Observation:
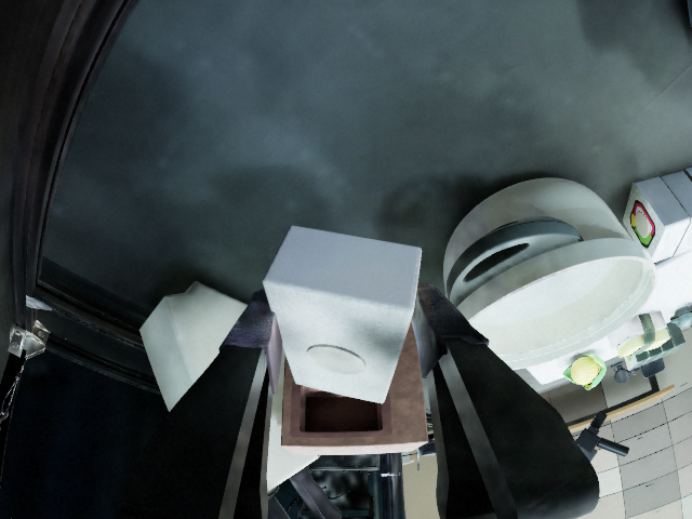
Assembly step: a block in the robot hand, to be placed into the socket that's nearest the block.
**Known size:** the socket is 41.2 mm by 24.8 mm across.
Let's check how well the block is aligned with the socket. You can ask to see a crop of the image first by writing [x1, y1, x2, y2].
[190, 200, 480, 490]
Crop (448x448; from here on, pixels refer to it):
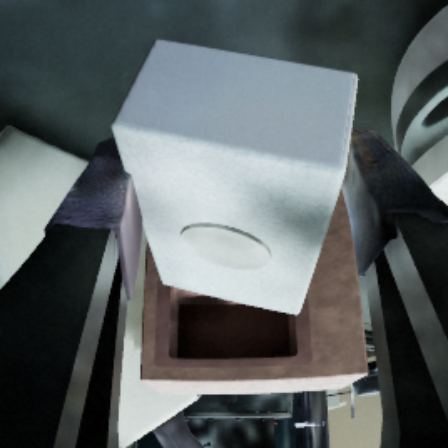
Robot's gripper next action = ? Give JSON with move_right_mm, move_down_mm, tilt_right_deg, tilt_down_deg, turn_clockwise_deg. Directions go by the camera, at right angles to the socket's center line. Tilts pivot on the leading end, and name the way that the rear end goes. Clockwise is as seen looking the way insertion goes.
{"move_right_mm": -2.0, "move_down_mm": 9.2, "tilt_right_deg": 0, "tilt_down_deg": 4, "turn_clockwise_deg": -15}
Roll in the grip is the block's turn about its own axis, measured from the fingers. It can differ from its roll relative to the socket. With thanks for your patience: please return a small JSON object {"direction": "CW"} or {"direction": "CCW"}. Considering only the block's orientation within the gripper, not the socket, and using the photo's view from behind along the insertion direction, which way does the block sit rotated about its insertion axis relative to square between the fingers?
{"direction": "CW"}
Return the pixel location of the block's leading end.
(238, 265)
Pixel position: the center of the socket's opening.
(232, 322)
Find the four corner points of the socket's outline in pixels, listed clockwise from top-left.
(170, 286), (293, 284), (297, 356), (168, 358)
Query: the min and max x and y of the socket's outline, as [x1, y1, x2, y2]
[168, 284, 297, 358]
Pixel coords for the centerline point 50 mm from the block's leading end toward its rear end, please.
(238, 168)
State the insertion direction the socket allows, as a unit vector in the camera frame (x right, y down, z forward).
[0.00, 0.61, 0.79]
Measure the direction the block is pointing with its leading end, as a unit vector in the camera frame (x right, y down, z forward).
[0.00, 0.66, 0.75]
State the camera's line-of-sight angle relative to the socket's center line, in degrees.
13 deg
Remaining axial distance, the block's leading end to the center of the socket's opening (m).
Can't tell exactly when looking along the axis: about 0.0180 to 0.0370 m. A look from the side would help.
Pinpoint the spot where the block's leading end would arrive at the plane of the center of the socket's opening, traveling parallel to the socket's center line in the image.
(238, 295)
